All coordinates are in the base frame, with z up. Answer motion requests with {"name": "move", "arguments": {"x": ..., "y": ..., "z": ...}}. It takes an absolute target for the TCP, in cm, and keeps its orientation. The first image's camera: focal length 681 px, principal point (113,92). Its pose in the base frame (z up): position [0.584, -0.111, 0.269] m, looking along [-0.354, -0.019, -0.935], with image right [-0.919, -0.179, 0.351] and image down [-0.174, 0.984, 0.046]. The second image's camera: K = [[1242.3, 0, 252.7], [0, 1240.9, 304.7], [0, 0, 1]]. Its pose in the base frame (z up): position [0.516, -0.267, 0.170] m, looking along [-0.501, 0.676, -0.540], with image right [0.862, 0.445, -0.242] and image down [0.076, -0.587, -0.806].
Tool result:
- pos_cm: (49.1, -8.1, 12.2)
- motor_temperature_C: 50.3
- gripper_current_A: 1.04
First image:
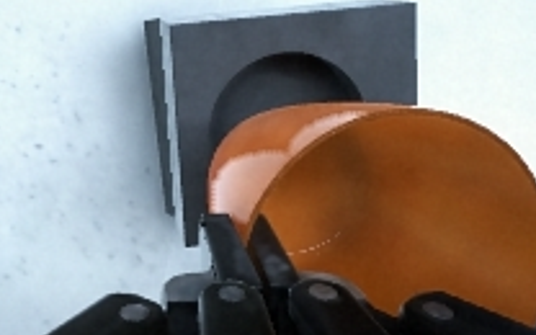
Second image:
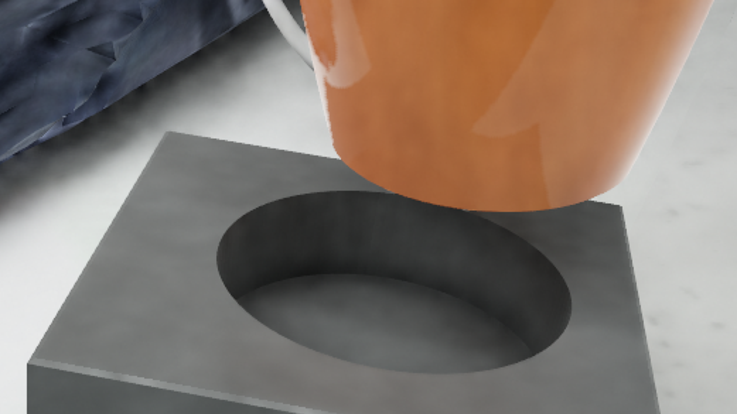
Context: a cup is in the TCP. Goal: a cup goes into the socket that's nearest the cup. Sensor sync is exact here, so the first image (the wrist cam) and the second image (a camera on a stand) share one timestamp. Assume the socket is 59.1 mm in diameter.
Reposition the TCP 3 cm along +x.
{"name": "move", "arguments": {"x": 52.1, "y": -8.1, "z": 12.2}}

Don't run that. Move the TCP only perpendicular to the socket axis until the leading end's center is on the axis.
{"name": "move", "arguments": {"x": 48.5, "y": -9.4, "z": 12.6}}
